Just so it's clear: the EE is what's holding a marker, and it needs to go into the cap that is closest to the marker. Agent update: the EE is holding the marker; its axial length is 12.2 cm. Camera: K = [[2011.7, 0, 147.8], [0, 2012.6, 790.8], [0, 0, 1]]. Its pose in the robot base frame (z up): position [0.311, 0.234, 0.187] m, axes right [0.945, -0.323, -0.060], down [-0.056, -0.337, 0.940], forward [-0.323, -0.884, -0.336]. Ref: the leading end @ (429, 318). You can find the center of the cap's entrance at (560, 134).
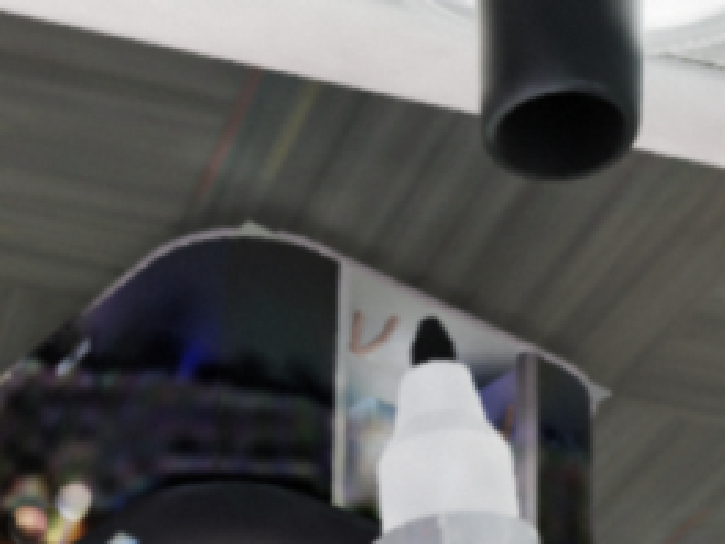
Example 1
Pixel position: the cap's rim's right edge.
(627, 131)
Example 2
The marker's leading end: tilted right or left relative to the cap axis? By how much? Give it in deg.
Left, 5.8°
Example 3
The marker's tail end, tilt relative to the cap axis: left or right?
Right
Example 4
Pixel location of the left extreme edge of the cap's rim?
(493, 138)
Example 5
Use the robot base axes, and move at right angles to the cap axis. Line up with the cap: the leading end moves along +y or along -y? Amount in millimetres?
-y, 9.5 mm
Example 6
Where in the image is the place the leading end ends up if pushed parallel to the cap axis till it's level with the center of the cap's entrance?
(432, 93)
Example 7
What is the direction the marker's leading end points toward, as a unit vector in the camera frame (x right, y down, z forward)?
[-0.05, -0.95, 0.32]
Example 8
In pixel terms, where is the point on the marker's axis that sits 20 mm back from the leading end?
(448, 507)
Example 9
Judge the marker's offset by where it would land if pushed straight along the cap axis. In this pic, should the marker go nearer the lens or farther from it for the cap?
Farther
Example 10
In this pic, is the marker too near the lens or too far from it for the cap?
Too near
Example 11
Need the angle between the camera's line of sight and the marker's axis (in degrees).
59.2°
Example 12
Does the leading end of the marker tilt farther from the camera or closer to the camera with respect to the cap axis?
Closer
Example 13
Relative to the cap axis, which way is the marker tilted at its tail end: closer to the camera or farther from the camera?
Farther
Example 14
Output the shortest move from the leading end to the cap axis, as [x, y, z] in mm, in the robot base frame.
[11.3, -9.5, 0.0]
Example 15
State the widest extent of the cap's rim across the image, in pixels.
134 px
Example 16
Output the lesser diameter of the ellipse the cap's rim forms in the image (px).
84 px
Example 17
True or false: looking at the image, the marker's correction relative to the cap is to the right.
True
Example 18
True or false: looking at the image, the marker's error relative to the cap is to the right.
False
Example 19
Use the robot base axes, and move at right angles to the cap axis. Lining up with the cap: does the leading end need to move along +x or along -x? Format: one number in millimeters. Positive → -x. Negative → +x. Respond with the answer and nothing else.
-11.3
